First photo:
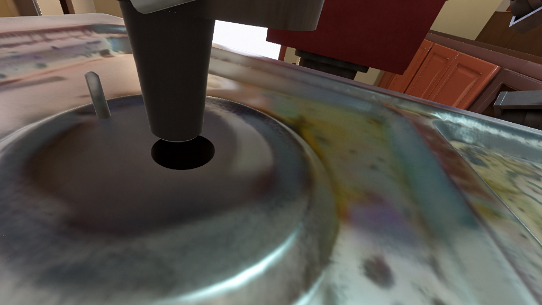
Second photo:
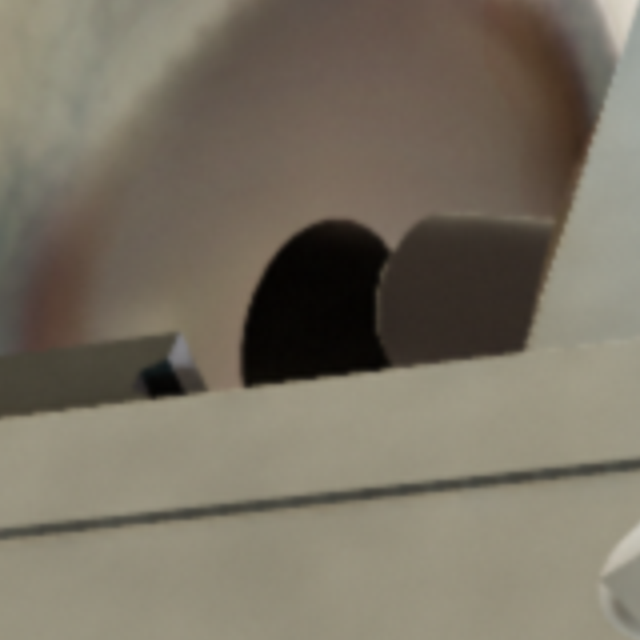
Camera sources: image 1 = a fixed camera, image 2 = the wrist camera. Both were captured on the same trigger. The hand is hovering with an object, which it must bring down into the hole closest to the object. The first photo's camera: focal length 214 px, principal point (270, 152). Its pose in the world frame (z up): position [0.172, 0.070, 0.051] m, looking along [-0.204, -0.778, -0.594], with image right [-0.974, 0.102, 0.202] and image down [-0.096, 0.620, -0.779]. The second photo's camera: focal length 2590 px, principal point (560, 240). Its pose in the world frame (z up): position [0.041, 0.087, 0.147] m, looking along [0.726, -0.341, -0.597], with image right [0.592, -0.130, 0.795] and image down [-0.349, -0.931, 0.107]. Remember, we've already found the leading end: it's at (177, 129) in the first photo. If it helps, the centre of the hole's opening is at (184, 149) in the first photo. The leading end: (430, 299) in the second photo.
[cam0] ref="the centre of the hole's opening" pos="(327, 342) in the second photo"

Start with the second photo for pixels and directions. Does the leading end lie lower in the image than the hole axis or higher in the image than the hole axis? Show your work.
Leading end at (430, 299), hole at (327, 342)
Gap along the axis ≈ 12.0 mm
Pushed straight in, it lands at (321, 282)
Its miss has a component of 58.3 px toward the top of the picture
Scale that way ≈ 11.78 px/mm
Offset = 58.3 / 11.78 = 4.9 mm
Answer: higher
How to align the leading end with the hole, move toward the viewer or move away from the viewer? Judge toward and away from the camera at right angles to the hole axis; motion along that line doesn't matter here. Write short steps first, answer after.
The second photo: leading end at (430, 299), hole at (327, 342)
The first photo: leading end at (177, 129), hole at (184, 149)
Let g be the gap along the axis, d the offset away from the second photo's camera, and s the offset downward in the second photo
s ≈ -5.0 mm
In the second photo it looks 7.6 mm out along the axis: 0.75 g + 0.66 d + 0.01 s = 7.6
In the first photo it looks -1.7 mm across the axis (right is positive): -0.75 d + 0.66 s = -1.7
Solving: g = 12.1 mm, d = -2.1 mm
Answer: away
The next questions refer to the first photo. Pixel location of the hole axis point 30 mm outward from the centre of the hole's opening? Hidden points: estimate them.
(180, 64)
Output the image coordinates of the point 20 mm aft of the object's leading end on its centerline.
(174, 62)
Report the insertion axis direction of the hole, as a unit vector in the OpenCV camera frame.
[-0.20, 0.78, 0.59]
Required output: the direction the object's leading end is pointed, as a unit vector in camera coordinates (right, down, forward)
[-0.21, 0.78, 0.58]
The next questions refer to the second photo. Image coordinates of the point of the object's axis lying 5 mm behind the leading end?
(477, 307)
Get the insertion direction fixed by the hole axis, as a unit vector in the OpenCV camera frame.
[-0.80, -0.11, 0.60]
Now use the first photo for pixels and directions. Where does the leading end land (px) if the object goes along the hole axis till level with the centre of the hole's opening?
(179, 159)
